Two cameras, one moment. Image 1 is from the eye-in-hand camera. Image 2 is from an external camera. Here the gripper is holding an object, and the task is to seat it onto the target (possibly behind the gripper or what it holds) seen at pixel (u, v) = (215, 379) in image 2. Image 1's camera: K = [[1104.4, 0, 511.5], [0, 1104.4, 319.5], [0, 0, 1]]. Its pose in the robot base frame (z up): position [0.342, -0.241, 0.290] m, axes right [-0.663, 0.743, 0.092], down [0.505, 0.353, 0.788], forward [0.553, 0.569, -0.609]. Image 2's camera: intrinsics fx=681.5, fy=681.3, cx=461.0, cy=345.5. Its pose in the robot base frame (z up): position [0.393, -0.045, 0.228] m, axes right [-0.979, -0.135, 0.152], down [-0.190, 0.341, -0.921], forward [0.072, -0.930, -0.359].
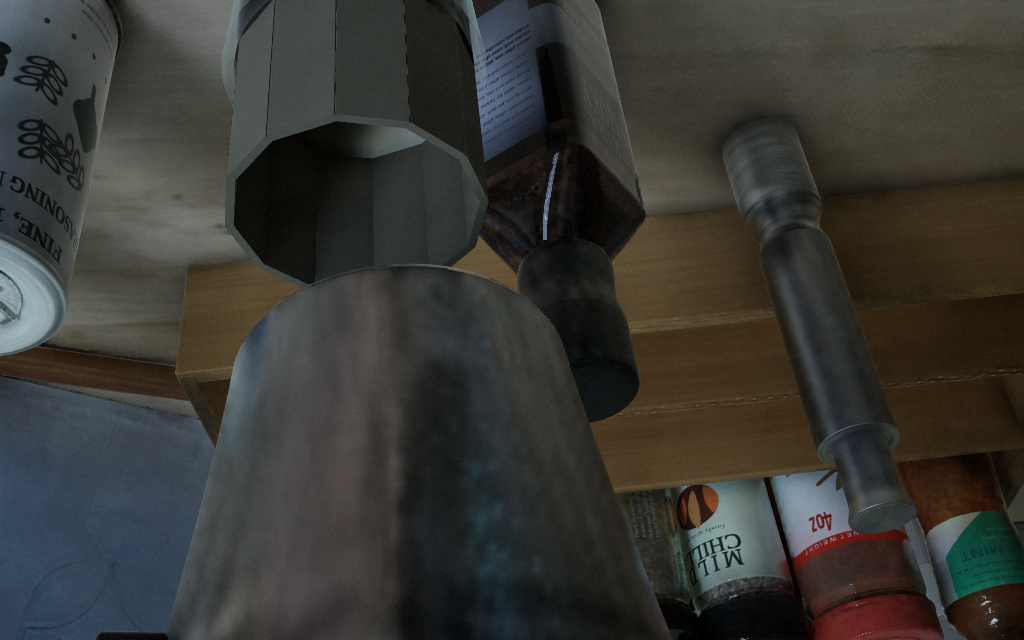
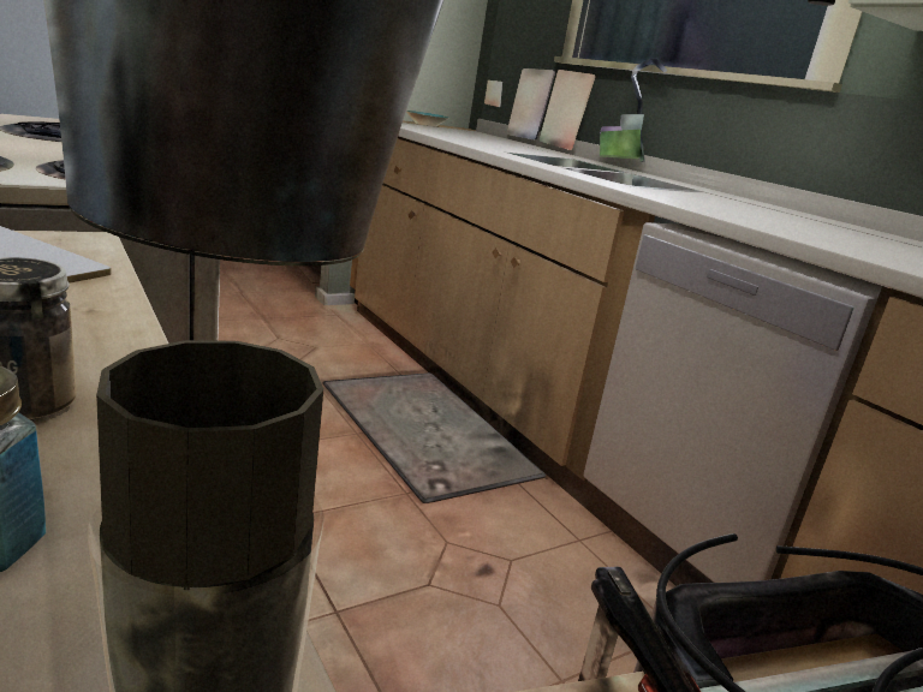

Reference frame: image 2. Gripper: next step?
Swing the object's rear end 4° left, pivoting on its leading end. Move the object 1 mm left and 6 mm away from the camera. Then guide it straight on.
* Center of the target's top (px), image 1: [357, 214]
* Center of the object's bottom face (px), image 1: [402, 381]
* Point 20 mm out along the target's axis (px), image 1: [358, 310]
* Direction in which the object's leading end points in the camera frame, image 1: [-0.10, -0.74, 0.67]
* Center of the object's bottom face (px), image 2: [226, 224]
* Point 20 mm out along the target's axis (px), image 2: [218, 285]
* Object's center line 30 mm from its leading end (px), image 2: [246, 44]
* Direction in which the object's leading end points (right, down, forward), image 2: [-0.22, 0.92, 0.32]
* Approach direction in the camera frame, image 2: [-0.15, 0.92, 0.36]
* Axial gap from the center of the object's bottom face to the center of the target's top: 33 mm
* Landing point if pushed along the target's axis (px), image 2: [221, 393]
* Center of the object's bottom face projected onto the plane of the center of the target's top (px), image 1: [395, 214]
